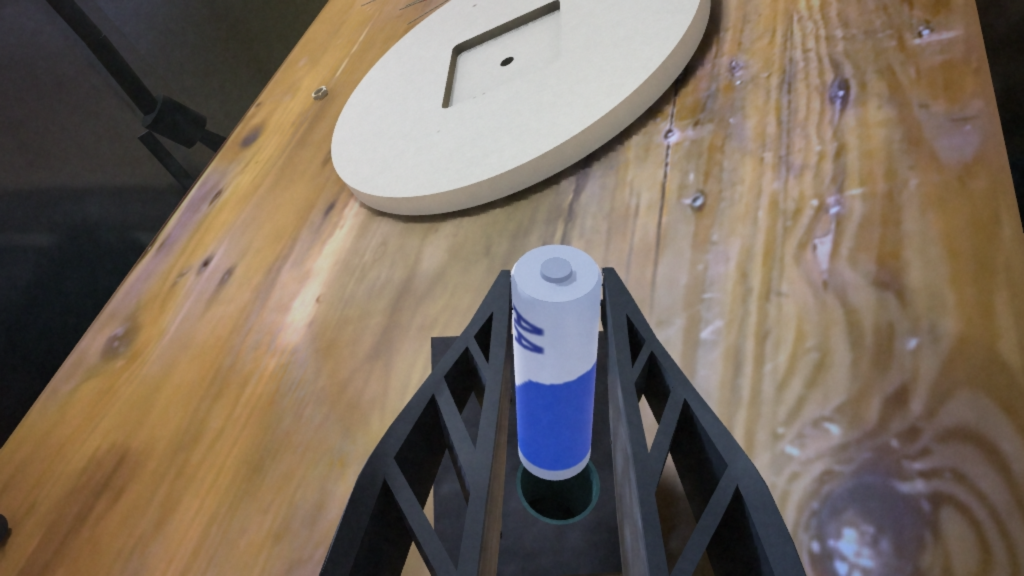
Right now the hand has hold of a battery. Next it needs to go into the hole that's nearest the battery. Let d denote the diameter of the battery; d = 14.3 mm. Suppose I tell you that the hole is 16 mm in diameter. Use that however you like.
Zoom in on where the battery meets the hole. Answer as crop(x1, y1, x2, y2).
crop(400, 266, 710, 576)
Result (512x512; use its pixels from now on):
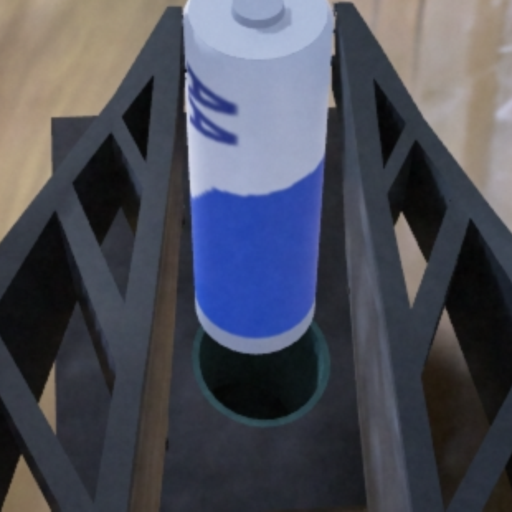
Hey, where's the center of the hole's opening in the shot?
[261, 358]
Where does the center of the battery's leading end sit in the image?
[255, 306]
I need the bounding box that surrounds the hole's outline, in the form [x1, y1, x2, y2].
[199, 300, 323, 419]
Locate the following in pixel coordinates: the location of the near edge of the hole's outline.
[247, 417]
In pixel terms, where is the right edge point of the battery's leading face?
[313, 318]
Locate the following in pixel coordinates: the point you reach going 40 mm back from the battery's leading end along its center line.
[257, 76]
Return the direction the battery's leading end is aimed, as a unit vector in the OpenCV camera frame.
[0.03, 0.72, 0.69]
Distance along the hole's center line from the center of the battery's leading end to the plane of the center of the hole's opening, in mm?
12.2 mm
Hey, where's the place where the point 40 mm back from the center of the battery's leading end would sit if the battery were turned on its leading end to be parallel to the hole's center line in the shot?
[294, 134]
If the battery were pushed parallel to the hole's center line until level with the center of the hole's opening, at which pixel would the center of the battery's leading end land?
[246, 345]
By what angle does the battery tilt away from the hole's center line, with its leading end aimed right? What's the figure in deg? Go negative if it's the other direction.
7
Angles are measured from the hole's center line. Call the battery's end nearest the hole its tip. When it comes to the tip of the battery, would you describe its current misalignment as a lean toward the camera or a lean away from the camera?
Toward
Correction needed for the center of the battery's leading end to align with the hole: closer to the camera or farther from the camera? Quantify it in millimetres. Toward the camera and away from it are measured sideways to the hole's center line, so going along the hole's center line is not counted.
Closer, 1.1 mm
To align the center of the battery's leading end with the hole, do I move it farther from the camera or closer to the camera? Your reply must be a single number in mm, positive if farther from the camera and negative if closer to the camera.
-1.1
